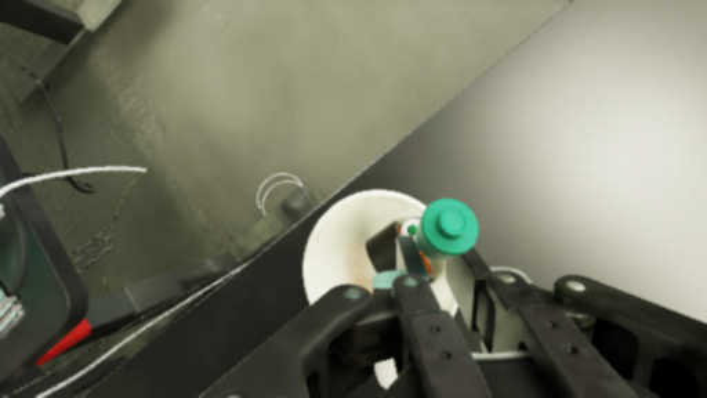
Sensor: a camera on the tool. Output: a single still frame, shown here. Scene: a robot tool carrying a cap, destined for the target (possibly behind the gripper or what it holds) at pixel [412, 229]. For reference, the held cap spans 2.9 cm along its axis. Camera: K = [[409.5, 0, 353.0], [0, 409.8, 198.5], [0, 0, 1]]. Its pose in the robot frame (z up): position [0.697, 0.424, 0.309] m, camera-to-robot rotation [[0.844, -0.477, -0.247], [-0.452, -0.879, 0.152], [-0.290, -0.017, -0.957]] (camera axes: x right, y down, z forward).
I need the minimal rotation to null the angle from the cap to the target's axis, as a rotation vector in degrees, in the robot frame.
[8, -23, 0]
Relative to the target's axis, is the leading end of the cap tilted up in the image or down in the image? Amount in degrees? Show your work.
Leading end at (436, 239)
20 mm back along its center line: (447, 226)
If it were straight, that would be at (430, 244)
The difference has a component of 18.3 px up in the image
At about 3.01 px/mm, that's 18.3 / 3.01 = 6.1 mm
Its tail end leans asin(6.1 / 20) = 18° that way, so its leading end points down in the image
Final answer: Down, 18°
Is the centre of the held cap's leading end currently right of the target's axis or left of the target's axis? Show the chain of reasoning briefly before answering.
Leading end at (436, 239), target at (412, 229)
Gap along the axis ≈ 28.6 mm
Pushed straight on, it lands at (442, 234)
Its miss has a component of 30.7 px right
Scale that way ≈ 2.24 px/mm
Offset = 30.7 / 2.24 = 13.7 mm
Final answer: Right
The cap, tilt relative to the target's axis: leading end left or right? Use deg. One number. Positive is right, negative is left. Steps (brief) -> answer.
Leading end at (436, 239)
20 mm back along its center line: (447, 226)
If it were straight, that would be at (430, 244)
The difference has a component of 16.7 px right
At about 3.06 px/mm, that's 16.7 / 3.06 = 5.5 mm
Its tail end leans asin(5.5 / 20) = 16° that way, so its leading end points left
Final answer: -16
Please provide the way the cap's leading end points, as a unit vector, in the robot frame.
[-0.38, -0.14, -0.91]
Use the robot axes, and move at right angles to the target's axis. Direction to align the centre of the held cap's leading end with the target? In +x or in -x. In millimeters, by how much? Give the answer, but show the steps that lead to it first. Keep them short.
Move right ≈ -13.7 mm, along [0.88, -0.47, 0.00]
Move down in the image ≈ -2.0 mm, along [-0.47, -0.88, 0.00]
x: -13.7 × 0.88 + -2.0 × -0.47 = -11.1 mm
Final answer: -x, 11.1 mm
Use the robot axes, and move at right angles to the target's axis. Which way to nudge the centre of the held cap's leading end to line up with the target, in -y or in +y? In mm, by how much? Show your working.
Move right ≈ -13.7 mm, along [0.88, -0.47, 0.00]
Move down in the image ≈ -2.0 mm, along [-0.47, -0.88, 0.00]
y: -13.7 × -0.47 + -2.0 × -0.88 = 8.2 mm
Final answer: +y, 8.2 mm
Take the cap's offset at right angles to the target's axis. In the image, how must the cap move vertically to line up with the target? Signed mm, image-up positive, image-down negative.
+2.0 mm
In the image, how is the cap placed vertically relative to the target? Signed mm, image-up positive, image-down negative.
-2.0 mm
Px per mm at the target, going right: 2.2
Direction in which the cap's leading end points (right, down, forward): [0.00, 0.32, 0.95]
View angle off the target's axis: 9°
